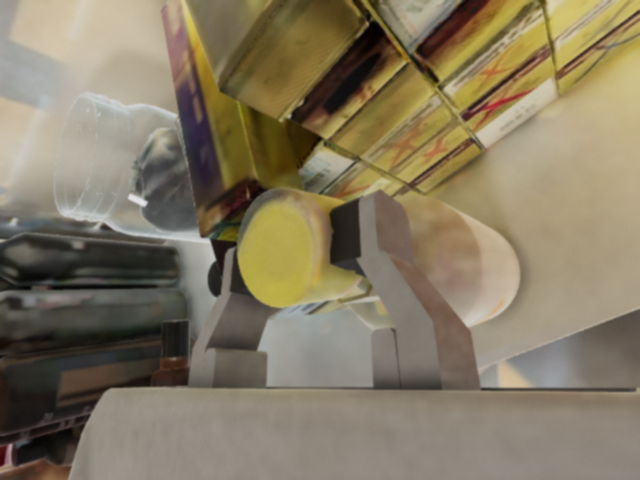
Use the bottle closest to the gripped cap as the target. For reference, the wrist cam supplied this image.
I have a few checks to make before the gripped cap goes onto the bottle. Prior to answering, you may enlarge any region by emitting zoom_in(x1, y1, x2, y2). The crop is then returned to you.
zoom_in(250, 160, 410, 320)
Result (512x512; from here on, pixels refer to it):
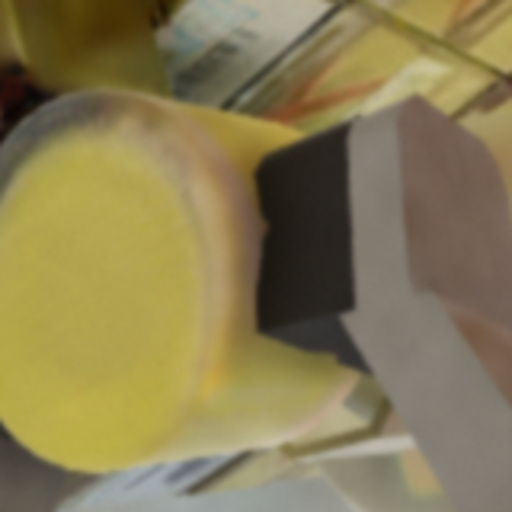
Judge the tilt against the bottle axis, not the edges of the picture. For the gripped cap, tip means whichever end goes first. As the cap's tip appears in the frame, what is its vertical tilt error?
Tip tilted up
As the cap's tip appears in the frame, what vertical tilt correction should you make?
Tip tilted down
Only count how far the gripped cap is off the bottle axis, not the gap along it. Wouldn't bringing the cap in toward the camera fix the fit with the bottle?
Yes
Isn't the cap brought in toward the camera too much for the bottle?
No
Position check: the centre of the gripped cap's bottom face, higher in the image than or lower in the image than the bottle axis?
Higher
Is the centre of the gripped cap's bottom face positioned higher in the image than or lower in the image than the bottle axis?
Higher
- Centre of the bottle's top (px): (306, 329)
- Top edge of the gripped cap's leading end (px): (258, 122)
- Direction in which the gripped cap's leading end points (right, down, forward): [0.62, 0.04, 0.78]
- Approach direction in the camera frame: [0.62, 0.10, 0.78]
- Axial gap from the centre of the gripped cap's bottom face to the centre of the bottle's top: 7.2 mm
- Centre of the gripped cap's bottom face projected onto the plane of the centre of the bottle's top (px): (287, 289)
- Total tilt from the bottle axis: 3 degrees
